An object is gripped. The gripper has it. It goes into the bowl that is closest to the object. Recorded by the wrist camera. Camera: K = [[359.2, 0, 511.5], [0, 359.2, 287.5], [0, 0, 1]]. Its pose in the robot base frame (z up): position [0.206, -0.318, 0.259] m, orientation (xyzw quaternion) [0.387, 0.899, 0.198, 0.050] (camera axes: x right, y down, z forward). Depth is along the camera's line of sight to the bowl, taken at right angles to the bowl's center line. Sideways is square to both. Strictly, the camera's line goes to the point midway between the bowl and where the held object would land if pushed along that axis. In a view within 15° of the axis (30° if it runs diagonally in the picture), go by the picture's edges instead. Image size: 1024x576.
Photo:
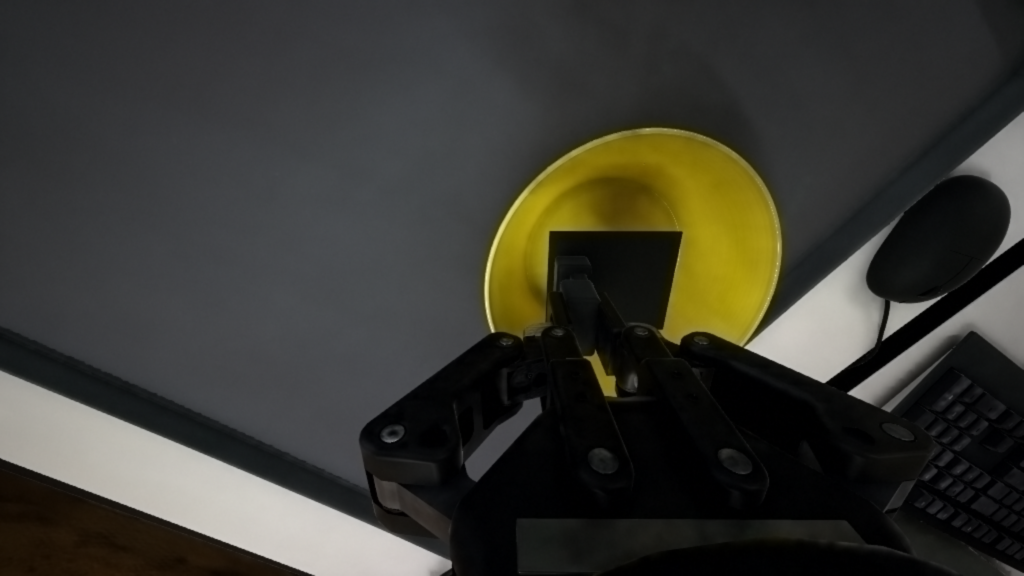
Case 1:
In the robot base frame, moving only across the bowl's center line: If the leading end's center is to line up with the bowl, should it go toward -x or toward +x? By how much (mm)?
-x, 7 mm
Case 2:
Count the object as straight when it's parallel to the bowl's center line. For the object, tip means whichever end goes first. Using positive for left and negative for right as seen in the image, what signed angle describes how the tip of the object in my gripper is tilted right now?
-4°
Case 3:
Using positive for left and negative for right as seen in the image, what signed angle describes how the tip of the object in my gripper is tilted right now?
-4°
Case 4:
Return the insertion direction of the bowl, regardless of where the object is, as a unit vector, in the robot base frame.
[0.00, 0.00, -1.00]
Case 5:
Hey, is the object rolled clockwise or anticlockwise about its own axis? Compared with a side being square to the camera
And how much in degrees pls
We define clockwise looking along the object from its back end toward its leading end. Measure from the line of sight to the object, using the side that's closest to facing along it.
clockwise, 33°
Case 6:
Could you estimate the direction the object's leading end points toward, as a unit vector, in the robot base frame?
[-0.07, 0.03, -1.00]
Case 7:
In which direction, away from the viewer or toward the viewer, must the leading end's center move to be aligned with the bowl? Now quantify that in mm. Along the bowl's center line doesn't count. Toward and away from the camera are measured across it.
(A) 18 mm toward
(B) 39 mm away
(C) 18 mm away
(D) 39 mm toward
C
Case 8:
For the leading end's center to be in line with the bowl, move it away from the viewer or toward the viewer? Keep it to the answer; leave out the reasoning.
away
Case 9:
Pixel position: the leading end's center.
(609, 282)
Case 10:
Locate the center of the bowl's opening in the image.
(634, 291)
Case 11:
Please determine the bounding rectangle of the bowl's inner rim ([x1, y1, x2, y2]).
[490, 134, 778, 405]
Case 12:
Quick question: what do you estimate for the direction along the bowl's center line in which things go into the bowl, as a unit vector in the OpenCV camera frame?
[-0.06, -0.39, 0.92]
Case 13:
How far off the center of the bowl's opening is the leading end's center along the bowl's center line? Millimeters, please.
4 mm
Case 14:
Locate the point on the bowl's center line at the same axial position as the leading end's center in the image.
(636, 294)
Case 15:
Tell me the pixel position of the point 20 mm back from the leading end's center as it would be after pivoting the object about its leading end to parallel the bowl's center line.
(620, 297)
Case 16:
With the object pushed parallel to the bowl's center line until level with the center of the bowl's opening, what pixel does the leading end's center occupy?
(606, 279)
